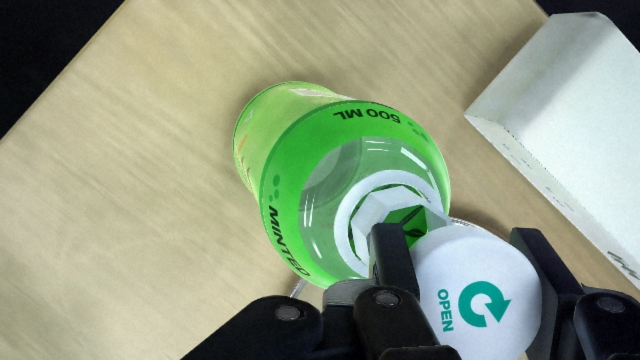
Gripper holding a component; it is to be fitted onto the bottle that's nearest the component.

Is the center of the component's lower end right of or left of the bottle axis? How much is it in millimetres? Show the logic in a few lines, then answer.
Leading end at (457, 286), bottle at (411, 245)
Gap along the axis ≈ 13.6 mm
Pushed straight on, it lands at (437, 268)
Its miss has a component of 26.0 px right
Scale that way ≈ 3.69 px/mm
Offset = 26.0 / 3.69 = 7.0 mm
Answer: Right, 7.0 mm

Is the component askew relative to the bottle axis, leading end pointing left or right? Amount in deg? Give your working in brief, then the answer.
Leading end at (457, 286)
20 mm back along its center line: (475, 303)
If it were straight, that would be at (493, 317)
The difference has a component of 17.3 px left
At about 4.43 px/mm, that's 17.3 / 4.43 = 3.9 mm
Its tail end leans asin(3.9 / 20) = 11° that way, so its leading end points right
Answer: Right, 11°

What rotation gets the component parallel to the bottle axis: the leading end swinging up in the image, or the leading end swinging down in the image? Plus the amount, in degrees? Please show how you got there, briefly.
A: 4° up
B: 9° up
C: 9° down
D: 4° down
Leading end at (457, 286)
20 mm back along its center line: (475, 303)
If it were straight, that would be at (493, 317)
The difference has a component of 13.7 px up in the image
At about 4.47 px/mm, that's 13.7 / 4.47 = 3.1 mm
Its tail end leans asin(3.1 / 20) = 9° that way, so its leading end points down in the image
Answer: B

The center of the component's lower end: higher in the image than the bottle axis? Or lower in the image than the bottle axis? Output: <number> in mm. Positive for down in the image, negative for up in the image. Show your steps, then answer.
Leading end at (457, 286), bottle at (411, 245)
Gap along the axis ≈ 13.6 mm
Pushed straight on, it lands at (437, 268)
Its miss has a component of 25.0 px down in the image
Scale that way ≈ 3.72 px/mm
Offset = 25.0 / 3.72 = 6.7 mm
Answer: 6.7
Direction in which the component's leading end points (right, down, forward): [0.01, -0.03, 1.00]
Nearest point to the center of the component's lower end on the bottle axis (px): (430, 261)
